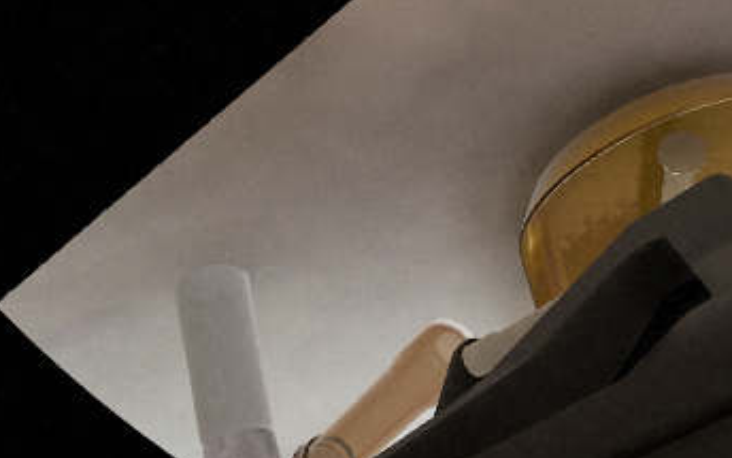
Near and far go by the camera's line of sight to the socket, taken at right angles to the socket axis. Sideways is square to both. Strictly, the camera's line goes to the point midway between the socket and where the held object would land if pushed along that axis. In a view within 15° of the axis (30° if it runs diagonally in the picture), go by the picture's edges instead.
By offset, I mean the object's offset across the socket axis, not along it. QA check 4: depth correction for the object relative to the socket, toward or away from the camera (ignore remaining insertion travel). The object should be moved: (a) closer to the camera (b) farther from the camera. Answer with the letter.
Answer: b
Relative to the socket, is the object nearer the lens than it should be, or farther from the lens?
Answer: Nearer
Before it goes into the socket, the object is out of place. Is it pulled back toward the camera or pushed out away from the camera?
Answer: Pulled back
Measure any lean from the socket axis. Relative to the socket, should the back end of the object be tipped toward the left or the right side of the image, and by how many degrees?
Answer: Toward the left side, 13 degrees
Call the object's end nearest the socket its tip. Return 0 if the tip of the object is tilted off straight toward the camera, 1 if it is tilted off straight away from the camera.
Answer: 0
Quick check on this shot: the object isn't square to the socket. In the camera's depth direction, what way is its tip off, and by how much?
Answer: Toward the camera, 14°
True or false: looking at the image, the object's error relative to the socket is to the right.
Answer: True
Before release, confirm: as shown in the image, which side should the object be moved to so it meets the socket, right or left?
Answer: Left
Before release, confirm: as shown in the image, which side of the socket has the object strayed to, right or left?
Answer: Right
